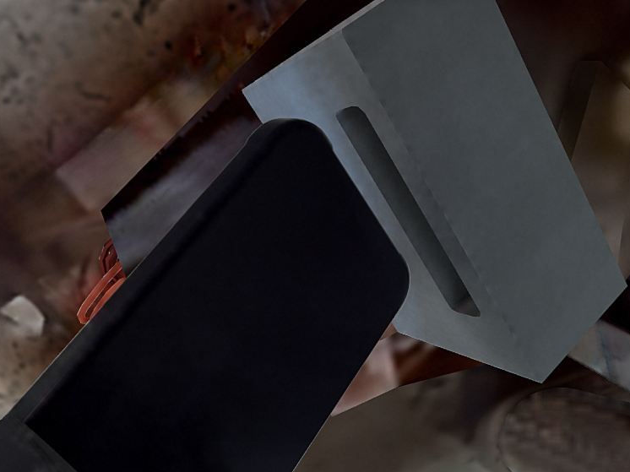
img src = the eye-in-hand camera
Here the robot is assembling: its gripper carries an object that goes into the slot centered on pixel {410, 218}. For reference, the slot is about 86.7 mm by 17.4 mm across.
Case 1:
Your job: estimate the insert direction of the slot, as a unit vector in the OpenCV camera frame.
[0.73, -0.61, 0.32]

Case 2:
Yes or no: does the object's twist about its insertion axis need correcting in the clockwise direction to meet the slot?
No

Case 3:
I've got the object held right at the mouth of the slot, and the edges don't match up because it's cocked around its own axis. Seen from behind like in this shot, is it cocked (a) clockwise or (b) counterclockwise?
a

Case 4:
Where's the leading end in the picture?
[359, 200]

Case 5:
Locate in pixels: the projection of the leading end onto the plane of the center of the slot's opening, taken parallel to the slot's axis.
[390, 174]

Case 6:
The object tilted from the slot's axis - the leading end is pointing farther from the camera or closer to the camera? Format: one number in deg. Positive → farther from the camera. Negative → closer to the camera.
1

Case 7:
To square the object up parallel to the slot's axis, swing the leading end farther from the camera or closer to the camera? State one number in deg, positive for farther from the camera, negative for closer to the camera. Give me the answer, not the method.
-1

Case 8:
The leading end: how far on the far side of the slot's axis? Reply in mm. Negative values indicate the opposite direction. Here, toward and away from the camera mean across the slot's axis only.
-9.4

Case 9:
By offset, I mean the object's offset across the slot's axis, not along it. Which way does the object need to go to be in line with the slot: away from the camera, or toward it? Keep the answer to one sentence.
It needs to go away from the camera.

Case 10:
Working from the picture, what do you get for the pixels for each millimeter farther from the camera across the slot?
1.4

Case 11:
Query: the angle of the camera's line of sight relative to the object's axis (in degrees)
64 degrees

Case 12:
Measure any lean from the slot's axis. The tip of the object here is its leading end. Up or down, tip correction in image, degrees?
Down 12°

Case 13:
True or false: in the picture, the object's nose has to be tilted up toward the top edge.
False
